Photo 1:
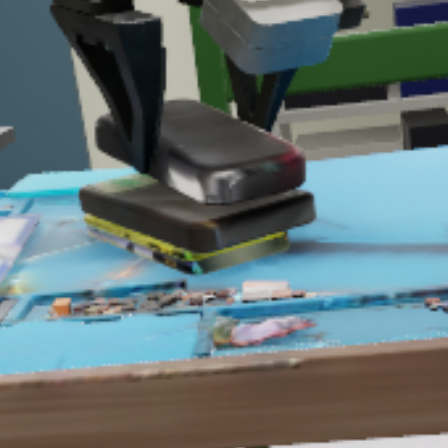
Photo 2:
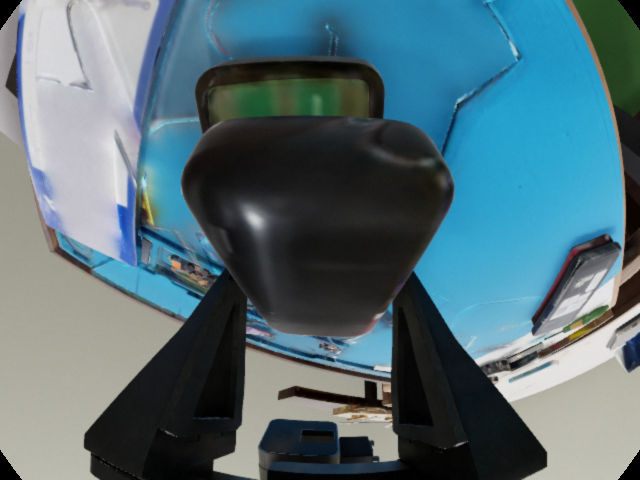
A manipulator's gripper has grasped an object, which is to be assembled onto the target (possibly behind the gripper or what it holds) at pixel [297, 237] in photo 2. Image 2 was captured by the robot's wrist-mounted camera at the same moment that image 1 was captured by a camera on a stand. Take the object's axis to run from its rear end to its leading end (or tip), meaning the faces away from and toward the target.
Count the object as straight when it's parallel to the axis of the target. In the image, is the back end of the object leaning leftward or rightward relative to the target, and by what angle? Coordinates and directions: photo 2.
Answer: Rightward, 2°

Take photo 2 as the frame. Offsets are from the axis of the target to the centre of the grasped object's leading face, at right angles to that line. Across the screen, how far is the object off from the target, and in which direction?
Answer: 7 mm to the right

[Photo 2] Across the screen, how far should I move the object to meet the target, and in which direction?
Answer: 7 mm to the left

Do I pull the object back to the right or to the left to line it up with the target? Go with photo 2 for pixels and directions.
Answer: left

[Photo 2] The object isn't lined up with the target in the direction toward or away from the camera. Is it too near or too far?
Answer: Too near

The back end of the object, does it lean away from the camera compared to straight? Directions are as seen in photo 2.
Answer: Yes

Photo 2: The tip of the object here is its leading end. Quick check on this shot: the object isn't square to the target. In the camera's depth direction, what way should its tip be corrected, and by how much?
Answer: Away from the camera, 10°
